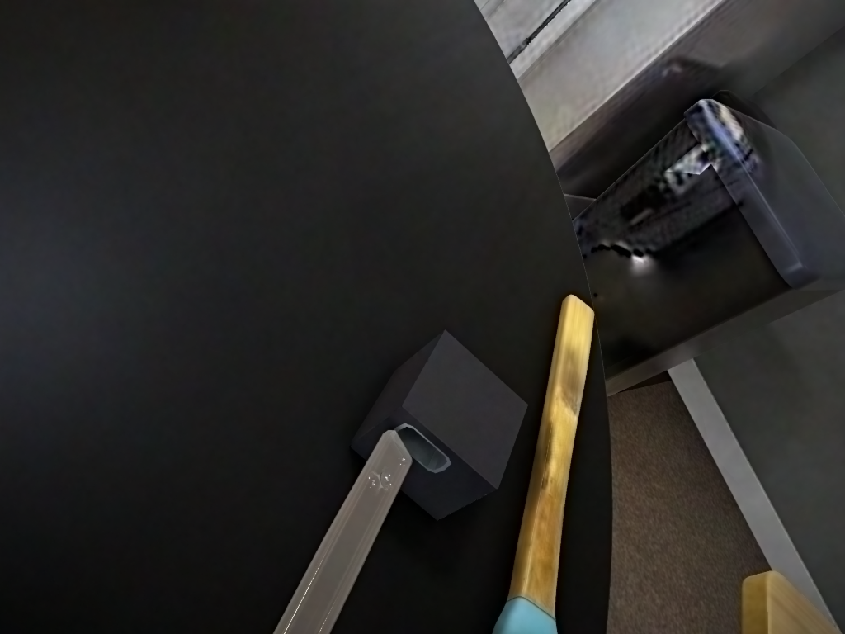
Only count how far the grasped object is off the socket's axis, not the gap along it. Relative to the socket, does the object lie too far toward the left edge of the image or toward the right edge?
It lies too far toward the left edge.
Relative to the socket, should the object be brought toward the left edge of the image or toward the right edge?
It should be brought toward the right edge.
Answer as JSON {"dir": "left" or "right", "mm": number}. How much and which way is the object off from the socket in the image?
{"dir": "left", "mm": 8}
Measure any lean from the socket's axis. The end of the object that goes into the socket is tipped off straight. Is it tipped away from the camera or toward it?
away
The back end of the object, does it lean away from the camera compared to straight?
No
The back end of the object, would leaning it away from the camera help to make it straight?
Yes
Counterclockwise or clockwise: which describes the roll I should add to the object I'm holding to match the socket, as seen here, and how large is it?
Counterclockwise, 21°.
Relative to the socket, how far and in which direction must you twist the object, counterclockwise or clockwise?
Twist it 21° counterclockwise.
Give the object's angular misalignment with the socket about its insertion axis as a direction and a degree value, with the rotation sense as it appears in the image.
clockwise 21 deg
